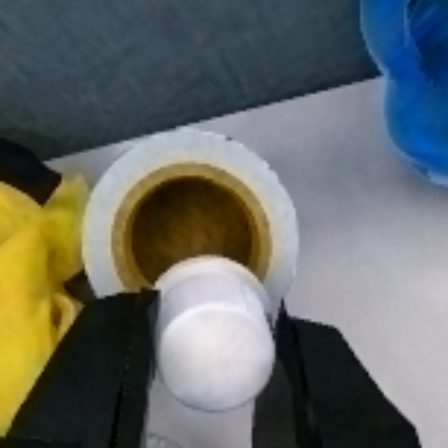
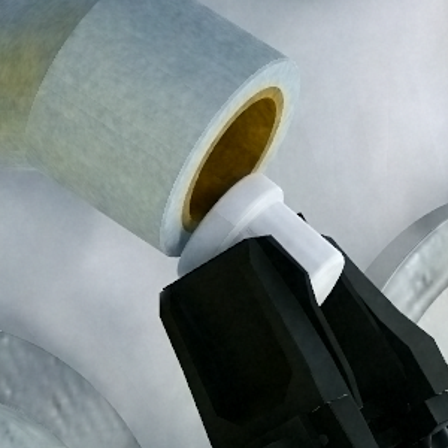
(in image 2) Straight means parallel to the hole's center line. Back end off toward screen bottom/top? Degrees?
Toward screen bottom, 5°

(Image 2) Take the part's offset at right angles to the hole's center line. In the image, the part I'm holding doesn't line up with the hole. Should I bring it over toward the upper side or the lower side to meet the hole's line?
upper

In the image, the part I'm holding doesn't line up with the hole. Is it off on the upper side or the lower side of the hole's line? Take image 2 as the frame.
lower

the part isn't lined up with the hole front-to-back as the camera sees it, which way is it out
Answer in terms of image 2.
back, away from the camera

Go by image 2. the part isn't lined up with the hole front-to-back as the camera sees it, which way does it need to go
forward, toward the camera

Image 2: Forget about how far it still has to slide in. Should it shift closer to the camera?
Yes

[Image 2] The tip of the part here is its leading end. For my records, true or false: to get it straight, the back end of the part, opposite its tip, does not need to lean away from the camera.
True

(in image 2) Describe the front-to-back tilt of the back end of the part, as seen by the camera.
Leaning away from the camera
